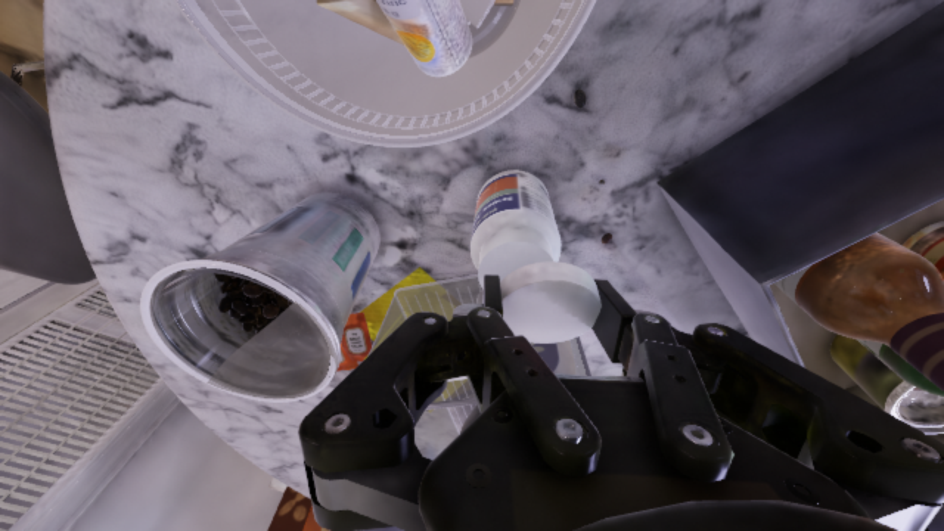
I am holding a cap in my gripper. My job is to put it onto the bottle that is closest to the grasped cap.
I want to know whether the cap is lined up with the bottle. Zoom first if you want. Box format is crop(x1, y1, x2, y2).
crop(410, 190, 630, 410)
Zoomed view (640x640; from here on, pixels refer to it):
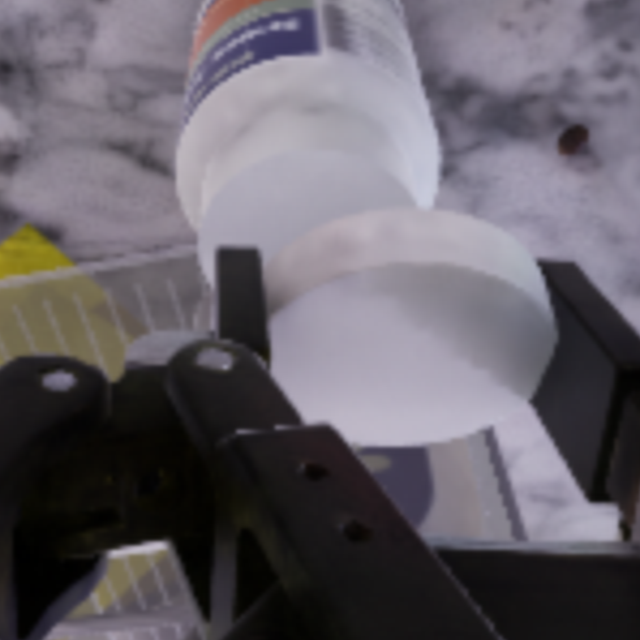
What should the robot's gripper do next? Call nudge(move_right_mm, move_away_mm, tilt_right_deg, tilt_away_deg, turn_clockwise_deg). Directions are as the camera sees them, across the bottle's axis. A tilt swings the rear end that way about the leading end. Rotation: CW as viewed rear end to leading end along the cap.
nudge(-12.6, 0.7, 1, -12, 0)
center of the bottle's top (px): (310, 248)
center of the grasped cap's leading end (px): (393, 310)
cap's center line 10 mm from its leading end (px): (399, 360)
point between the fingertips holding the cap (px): (385, 302)
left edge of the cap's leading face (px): (248, 322)
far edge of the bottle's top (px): (322, 336)
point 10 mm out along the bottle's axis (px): (312, 282)
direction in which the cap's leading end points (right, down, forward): [0.05, -0.71, 0.70]
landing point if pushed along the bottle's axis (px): (381, 237)
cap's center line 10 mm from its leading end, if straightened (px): (400, 351)
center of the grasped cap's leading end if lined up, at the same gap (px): (315, 321)
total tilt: 12°
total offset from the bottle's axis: 12.6 mm
